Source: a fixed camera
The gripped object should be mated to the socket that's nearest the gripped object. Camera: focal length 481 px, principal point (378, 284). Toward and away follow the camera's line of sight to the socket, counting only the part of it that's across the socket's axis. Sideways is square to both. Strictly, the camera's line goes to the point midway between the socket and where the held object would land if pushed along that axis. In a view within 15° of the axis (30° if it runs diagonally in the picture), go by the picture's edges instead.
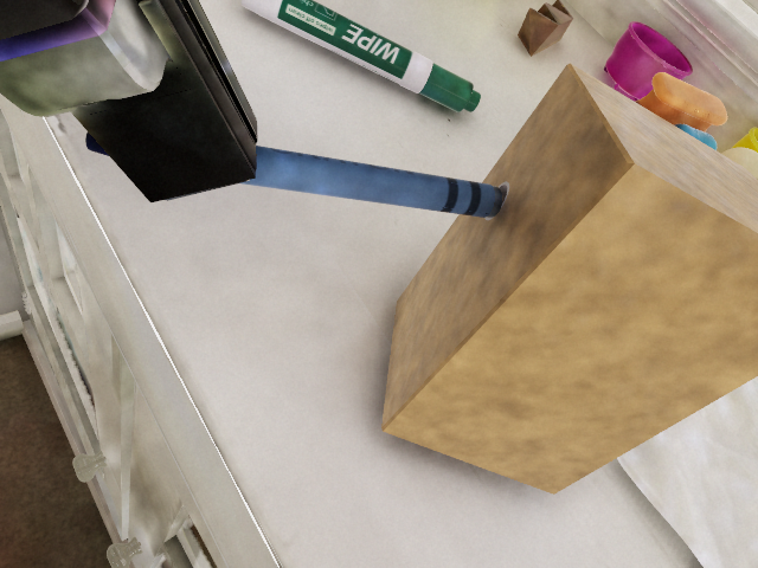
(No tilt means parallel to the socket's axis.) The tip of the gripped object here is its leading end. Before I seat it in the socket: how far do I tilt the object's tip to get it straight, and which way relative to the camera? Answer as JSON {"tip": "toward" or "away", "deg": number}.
{"tip": "toward", "deg": 12}

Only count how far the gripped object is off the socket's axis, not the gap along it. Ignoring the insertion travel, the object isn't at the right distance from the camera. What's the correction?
Move it farther from the camera.

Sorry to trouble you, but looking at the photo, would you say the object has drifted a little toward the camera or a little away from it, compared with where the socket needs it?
toward

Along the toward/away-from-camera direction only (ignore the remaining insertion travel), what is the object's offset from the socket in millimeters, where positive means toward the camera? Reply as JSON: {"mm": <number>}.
{"mm": 4}

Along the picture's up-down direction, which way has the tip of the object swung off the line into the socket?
Upward

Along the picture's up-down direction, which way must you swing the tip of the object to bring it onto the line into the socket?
Downward

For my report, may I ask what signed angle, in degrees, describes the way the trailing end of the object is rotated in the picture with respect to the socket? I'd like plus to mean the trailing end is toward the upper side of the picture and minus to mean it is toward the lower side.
-15°
